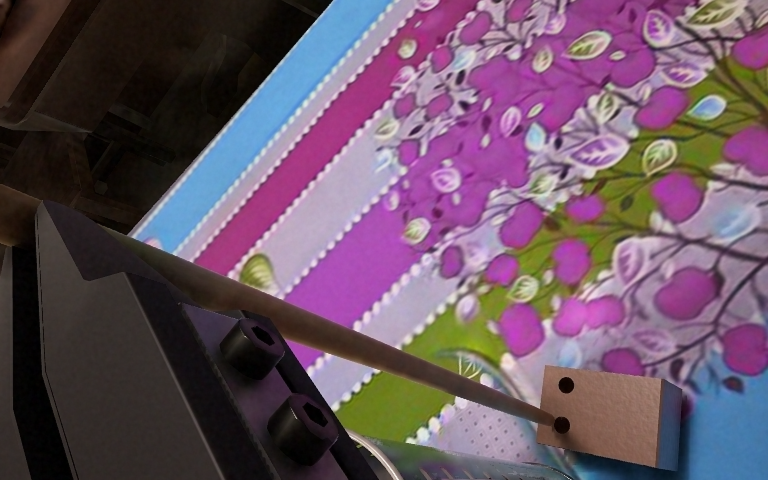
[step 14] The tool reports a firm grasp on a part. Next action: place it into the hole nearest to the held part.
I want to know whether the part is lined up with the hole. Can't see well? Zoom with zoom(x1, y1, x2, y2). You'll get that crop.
zoom(490, 370, 590, 470)
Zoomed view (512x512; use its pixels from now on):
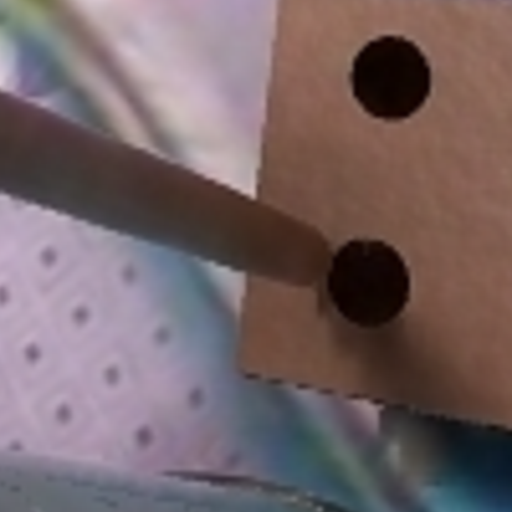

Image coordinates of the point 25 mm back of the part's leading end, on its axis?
(200, 217)

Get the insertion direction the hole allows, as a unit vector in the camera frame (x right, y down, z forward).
[0.61, 0.32, 0.73]

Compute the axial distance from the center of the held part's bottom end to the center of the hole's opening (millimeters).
3.6

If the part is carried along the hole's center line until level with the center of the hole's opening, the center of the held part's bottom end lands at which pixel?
(330, 264)

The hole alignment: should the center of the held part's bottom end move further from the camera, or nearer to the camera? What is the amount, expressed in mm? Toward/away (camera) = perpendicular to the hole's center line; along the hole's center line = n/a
3.3 mm nearer

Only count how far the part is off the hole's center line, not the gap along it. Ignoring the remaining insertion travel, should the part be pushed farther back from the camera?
No.

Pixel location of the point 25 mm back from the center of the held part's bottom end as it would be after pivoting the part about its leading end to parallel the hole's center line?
(173, 225)

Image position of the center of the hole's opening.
(368, 281)

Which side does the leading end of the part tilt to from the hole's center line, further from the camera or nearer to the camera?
further

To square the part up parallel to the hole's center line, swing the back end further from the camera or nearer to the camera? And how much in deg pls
4 degrees further

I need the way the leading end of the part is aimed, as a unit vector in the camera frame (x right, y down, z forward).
[0.54, 0.35, 0.77]

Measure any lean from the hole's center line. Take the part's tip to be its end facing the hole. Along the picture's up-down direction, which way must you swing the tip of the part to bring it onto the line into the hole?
Upward

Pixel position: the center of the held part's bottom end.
(312, 259)
